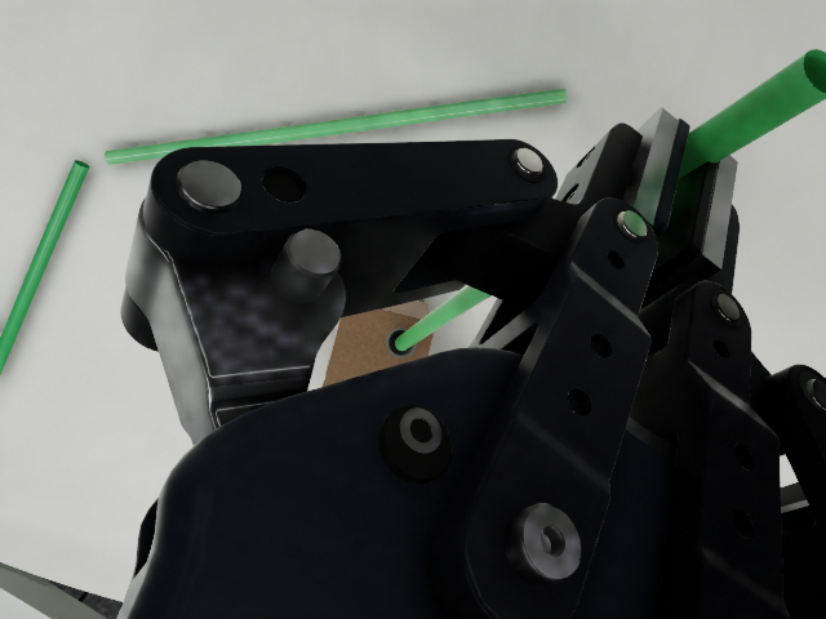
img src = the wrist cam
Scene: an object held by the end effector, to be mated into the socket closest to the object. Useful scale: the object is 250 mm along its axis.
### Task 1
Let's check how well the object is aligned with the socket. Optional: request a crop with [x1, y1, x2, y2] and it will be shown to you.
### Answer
[320, 280, 450, 410]
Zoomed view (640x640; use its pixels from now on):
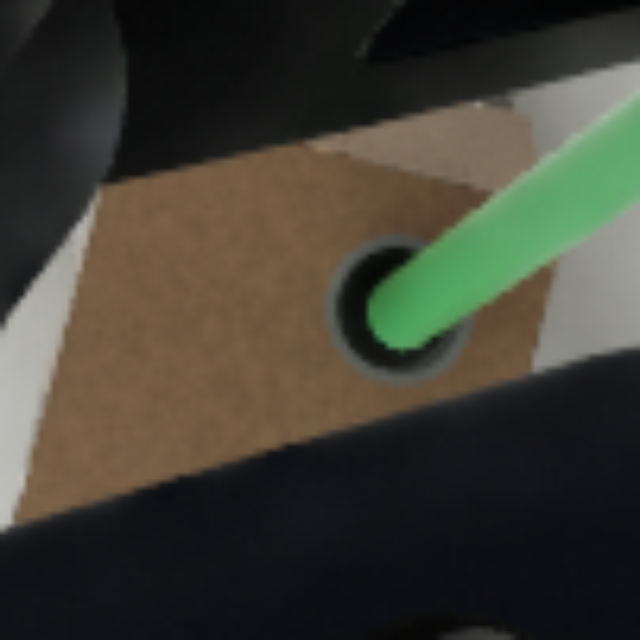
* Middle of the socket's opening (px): (399, 310)
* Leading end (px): (402, 313)
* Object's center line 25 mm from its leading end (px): (469, 269)
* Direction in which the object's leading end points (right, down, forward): [-0.28, 0.22, 0.93]
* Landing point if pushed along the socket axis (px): (399, 312)
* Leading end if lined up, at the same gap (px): (401, 310)
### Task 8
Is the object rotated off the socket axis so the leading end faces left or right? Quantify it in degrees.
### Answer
10° left
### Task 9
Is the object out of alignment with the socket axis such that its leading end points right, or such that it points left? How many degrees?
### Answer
10° left
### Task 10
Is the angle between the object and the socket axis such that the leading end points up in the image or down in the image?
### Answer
Down
